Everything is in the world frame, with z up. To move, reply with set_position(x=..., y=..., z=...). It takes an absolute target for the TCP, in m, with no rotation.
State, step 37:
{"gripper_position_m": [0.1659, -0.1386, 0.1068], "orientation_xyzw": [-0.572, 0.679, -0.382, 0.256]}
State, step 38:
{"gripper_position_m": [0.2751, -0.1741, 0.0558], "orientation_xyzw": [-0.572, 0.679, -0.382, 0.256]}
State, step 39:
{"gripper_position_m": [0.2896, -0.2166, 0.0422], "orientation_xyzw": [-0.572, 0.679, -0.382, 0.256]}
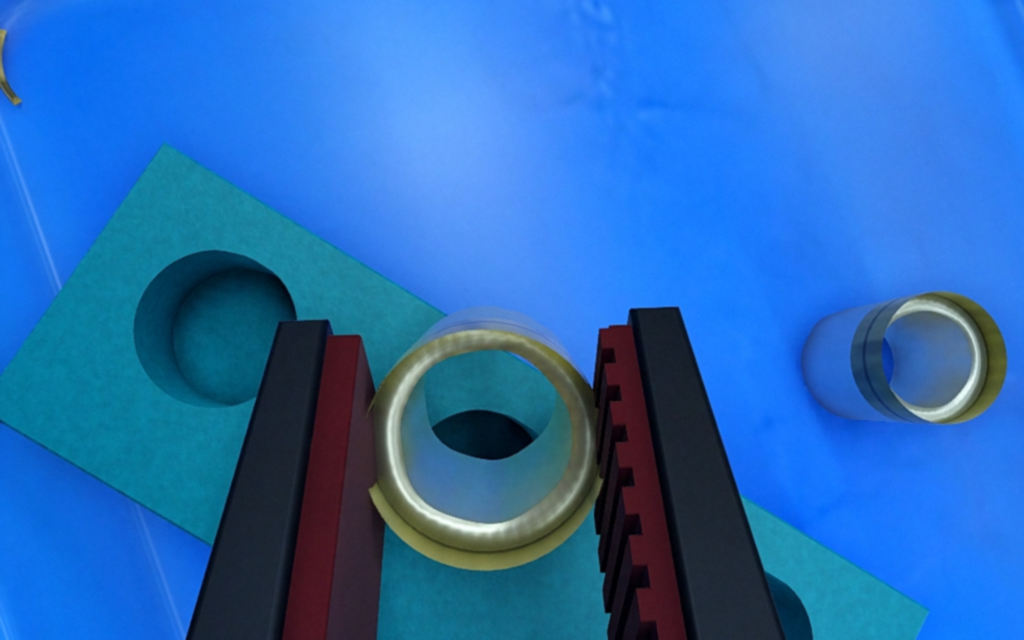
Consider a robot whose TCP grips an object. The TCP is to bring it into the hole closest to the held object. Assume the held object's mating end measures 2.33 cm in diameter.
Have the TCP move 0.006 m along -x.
set_position(x=0.2836, y=-0.2166, z=0.0422)
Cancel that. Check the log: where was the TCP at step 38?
[0.2751, -0.1741, 0.0558]
